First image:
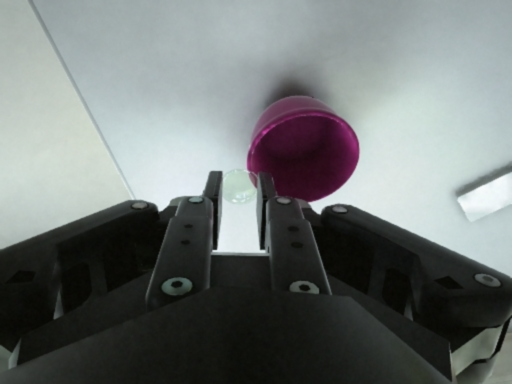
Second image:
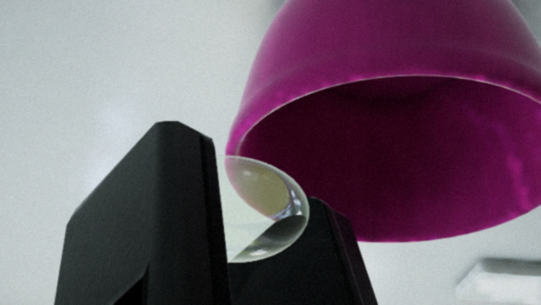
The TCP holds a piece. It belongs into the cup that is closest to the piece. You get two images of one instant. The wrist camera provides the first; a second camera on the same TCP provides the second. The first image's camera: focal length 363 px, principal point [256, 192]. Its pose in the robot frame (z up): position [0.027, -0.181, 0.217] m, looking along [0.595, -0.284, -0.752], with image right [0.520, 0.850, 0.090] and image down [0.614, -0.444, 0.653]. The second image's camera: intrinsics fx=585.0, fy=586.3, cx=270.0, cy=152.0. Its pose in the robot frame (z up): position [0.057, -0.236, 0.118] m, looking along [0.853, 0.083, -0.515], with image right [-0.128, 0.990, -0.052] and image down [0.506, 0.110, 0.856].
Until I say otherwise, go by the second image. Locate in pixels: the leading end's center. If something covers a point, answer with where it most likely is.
[231, 192]
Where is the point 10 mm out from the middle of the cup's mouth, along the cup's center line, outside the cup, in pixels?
[398, 232]
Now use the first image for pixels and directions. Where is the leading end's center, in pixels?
[239, 183]
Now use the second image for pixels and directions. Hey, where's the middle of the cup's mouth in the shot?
[394, 177]
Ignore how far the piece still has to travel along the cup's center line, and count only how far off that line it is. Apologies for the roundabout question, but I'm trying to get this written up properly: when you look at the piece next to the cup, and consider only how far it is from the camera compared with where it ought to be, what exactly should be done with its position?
Move it farther from the camera
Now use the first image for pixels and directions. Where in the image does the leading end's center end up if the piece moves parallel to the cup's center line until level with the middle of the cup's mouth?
[238, 164]
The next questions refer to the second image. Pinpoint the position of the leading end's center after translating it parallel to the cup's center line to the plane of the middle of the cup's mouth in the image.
[240, 92]
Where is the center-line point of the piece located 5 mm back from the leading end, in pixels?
[227, 227]
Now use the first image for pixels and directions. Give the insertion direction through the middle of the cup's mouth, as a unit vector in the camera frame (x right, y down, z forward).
[-0.09, -0.65, 0.75]
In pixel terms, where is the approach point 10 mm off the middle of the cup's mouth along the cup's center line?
[307, 174]
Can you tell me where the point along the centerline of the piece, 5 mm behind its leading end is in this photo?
[239, 189]
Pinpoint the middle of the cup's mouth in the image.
[303, 162]
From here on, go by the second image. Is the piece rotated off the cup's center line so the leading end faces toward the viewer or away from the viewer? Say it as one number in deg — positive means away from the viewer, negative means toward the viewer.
6
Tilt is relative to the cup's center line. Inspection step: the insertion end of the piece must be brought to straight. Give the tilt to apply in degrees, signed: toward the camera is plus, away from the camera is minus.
6°
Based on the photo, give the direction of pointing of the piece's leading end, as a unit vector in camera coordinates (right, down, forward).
[0.04, -0.79, 0.61]
